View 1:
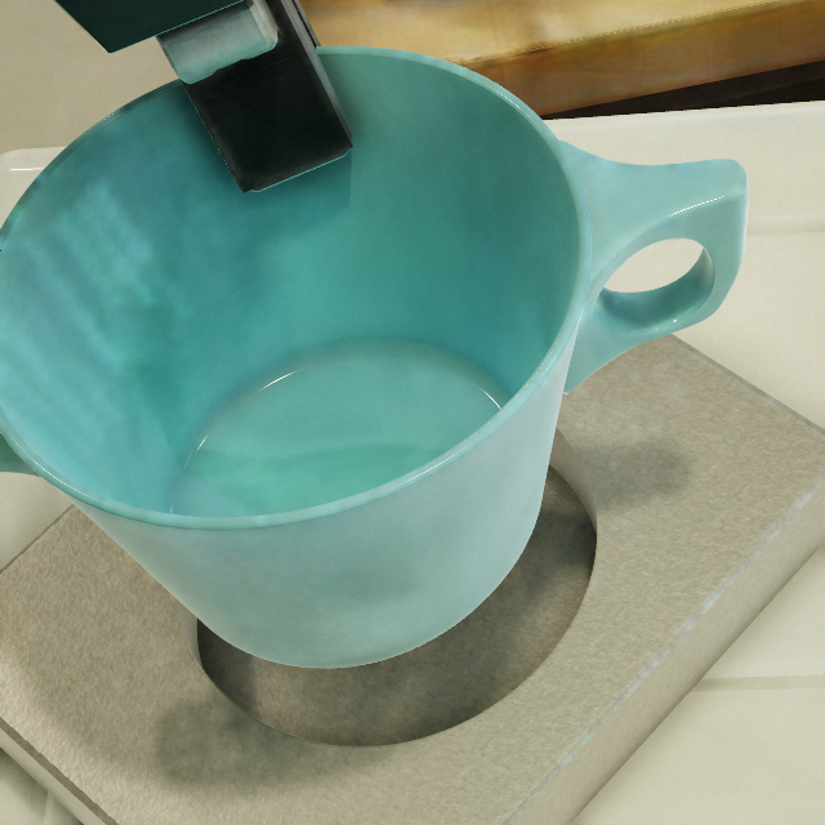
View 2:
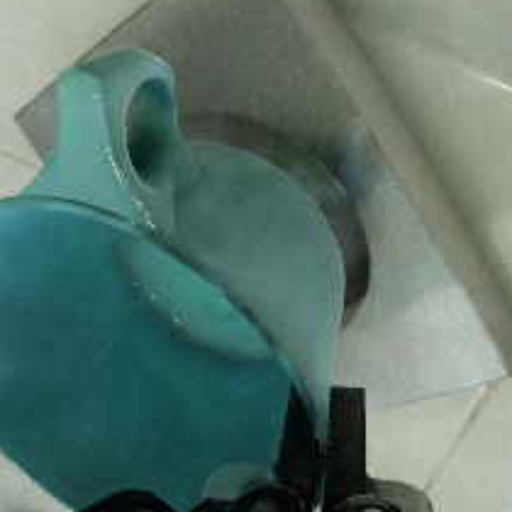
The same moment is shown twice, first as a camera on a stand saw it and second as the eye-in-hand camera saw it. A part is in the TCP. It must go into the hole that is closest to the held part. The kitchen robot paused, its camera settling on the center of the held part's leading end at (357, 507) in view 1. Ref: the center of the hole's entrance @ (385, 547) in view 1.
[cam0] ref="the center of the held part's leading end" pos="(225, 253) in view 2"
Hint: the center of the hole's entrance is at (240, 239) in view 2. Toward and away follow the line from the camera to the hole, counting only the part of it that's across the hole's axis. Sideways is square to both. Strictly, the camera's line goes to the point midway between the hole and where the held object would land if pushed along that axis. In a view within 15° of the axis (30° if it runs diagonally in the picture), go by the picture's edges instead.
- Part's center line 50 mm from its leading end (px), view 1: (303, 324)
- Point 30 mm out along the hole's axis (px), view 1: (359, 457)
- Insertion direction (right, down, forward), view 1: [0.14, 0.56, 0.82]
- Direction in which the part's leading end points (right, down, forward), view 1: [0.15, 0.61, 0.78]
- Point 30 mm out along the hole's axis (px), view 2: (187, 295)
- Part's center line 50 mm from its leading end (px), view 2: (135, 369)
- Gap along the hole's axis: 12.3 mm
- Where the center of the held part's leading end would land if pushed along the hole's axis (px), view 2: (245, 231)
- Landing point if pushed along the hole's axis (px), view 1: (367, 542)

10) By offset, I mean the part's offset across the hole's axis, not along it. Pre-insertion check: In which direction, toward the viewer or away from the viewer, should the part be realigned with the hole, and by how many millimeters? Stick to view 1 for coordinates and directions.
Toward the viewer, 2.0 mm

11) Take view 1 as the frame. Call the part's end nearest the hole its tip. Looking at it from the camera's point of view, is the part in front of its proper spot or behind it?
behind

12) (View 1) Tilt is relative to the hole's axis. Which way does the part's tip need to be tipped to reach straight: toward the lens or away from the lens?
Away from the lens, by 4°.

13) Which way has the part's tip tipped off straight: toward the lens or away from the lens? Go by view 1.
Toward the lens, by 4°.

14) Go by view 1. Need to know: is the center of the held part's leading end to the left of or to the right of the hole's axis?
Left
